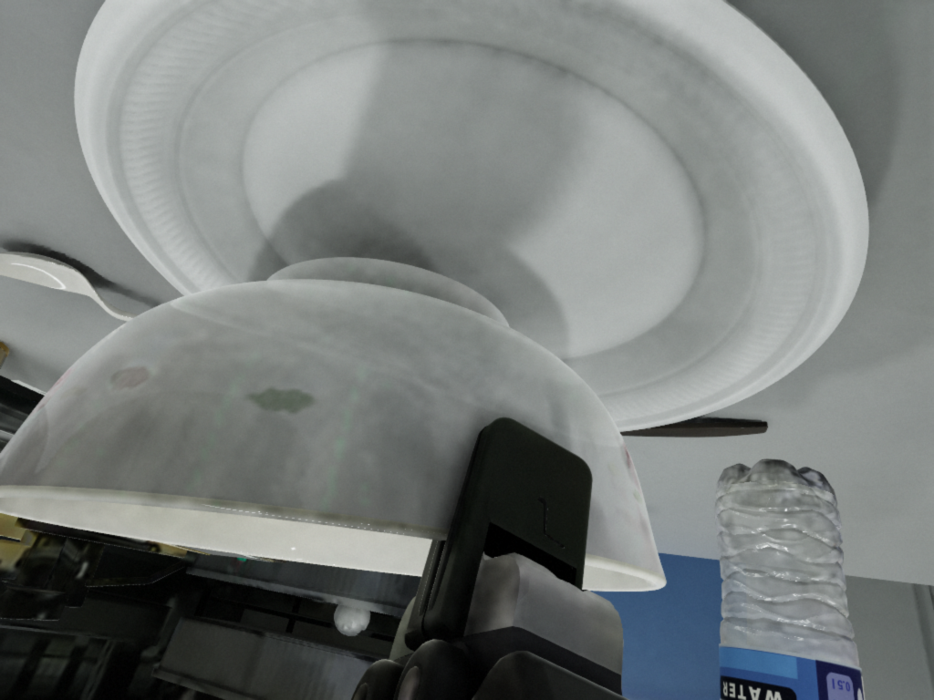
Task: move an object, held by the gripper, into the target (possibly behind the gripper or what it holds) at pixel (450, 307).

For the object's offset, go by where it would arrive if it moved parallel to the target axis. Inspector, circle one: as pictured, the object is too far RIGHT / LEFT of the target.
Left
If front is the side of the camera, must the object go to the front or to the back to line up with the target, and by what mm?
To the front, 16.4 mm.
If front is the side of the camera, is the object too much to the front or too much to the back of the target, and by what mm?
Too much to the back, 16.4 mm.
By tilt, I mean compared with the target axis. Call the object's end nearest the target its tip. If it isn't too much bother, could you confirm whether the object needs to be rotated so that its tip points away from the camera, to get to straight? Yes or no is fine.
Yes
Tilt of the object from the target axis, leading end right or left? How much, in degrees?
left, 5°
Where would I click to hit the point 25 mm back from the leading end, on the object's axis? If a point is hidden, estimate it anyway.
(375, 395)
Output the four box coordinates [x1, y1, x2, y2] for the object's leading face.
[259, 256, 511, 376]
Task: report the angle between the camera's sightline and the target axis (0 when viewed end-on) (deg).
58°
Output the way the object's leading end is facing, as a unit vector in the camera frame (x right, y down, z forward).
[0.10, -0.90, 0.42]
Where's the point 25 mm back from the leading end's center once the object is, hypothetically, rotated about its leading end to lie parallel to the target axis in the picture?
(368, 392)
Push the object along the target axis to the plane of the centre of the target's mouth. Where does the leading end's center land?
(391, 315)
